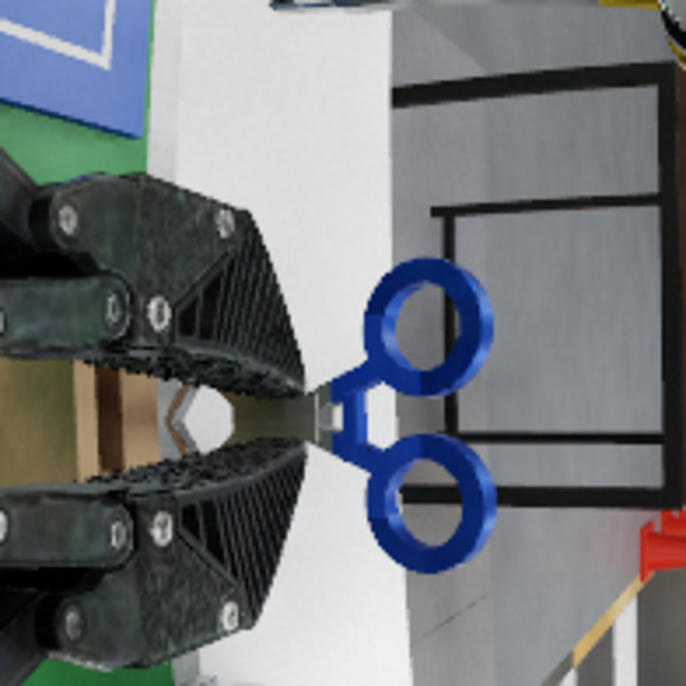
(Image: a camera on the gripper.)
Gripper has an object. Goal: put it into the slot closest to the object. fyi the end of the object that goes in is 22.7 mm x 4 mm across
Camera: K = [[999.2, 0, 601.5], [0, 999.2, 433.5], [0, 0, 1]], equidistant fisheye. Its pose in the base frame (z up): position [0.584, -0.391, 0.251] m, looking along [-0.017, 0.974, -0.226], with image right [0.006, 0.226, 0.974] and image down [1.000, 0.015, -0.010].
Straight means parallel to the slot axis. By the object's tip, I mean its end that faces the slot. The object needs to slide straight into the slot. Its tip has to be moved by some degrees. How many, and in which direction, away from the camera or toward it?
6 degrees, toward the camera.
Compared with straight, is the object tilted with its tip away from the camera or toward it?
It's tilted with its tip away from the camera.
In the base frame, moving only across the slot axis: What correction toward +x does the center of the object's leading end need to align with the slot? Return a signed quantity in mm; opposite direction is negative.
-1.8
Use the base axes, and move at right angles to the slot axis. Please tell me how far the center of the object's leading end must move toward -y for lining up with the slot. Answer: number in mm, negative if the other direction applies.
18.7
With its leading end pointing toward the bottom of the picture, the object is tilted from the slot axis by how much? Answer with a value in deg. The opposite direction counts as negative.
0
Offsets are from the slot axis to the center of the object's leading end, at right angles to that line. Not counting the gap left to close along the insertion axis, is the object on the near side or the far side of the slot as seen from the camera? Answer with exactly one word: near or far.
far
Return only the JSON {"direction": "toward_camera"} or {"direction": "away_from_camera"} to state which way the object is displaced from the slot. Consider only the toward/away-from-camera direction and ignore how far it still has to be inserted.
{"direction": "away_from_camera"}
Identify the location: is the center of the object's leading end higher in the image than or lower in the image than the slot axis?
lower
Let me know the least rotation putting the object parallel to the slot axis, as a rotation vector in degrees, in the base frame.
[-6, 0, 0]
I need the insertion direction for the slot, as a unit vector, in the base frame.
[0.00, 0.00, -1.00]
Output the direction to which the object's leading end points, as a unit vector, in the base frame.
[0.00, 0.11, -0.99]
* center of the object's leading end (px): [170, 420]
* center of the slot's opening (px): [109, 410]
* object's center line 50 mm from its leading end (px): [346, 417]
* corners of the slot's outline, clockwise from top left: [94, 346], [119, 346], [125, 471], [99, 476]
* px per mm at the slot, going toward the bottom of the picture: 4.7
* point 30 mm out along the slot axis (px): [219, 407]
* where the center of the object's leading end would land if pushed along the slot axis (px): [161, 420]
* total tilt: 6 degrees
